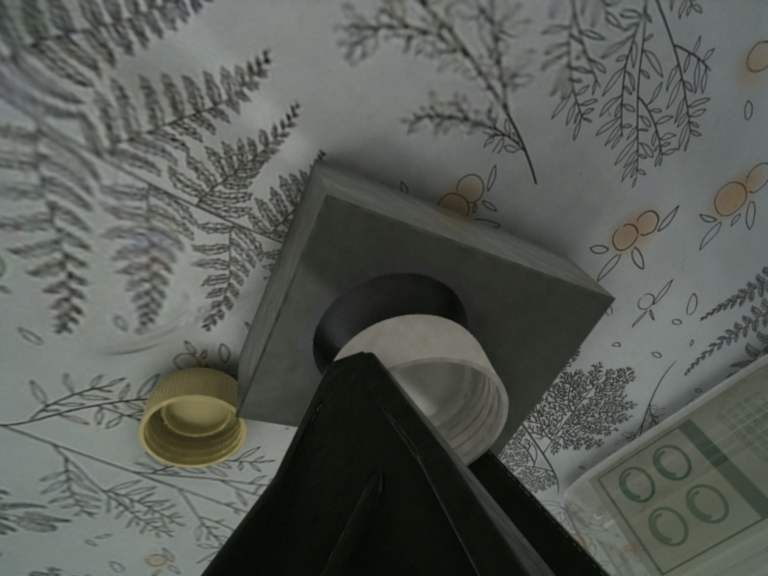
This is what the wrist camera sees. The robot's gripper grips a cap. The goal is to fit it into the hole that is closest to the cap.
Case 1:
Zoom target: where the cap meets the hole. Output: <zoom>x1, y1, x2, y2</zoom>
<zoom>270, 220, 560, 510</zoom>
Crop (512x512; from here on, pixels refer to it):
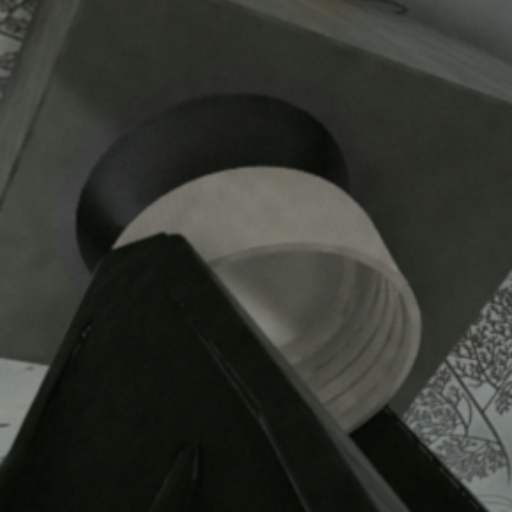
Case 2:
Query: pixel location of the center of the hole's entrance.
(216, 215)
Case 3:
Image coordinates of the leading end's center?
(239, 276)
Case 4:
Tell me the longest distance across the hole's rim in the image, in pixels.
280 px
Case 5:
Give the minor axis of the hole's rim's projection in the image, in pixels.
217 px
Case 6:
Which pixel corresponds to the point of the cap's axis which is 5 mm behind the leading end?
(247, 301)
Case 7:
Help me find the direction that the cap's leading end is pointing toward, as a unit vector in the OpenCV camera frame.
[-0.18, -0.53, 0.83]
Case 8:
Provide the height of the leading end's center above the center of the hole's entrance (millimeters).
8.6 mm
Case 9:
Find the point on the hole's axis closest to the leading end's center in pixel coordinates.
(230, 253)
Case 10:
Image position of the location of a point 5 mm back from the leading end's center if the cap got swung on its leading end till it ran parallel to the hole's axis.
(247, 301)
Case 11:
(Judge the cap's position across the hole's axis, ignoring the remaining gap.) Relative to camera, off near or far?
Far
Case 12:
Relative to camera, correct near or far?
Near
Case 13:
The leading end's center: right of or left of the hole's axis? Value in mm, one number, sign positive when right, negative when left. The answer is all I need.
0.0
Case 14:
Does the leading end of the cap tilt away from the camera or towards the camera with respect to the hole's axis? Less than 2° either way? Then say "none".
none
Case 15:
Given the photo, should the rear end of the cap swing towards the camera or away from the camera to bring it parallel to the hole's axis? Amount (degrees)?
Towards, 1°
